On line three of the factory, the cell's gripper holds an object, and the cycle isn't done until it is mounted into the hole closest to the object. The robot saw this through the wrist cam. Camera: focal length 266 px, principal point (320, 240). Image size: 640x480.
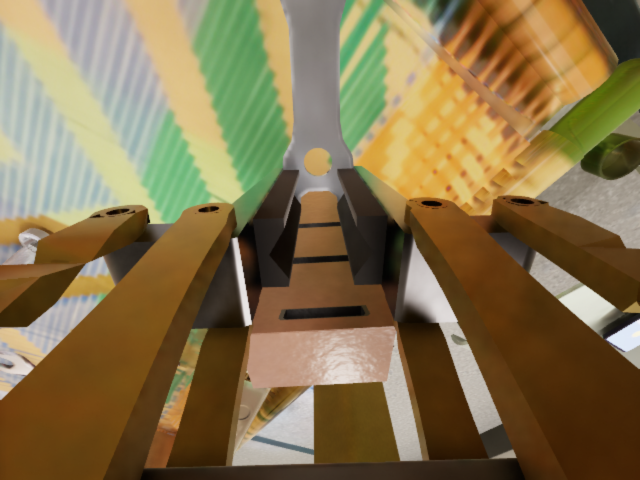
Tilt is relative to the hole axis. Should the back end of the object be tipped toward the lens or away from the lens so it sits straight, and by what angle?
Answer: Toward the lens, 3°
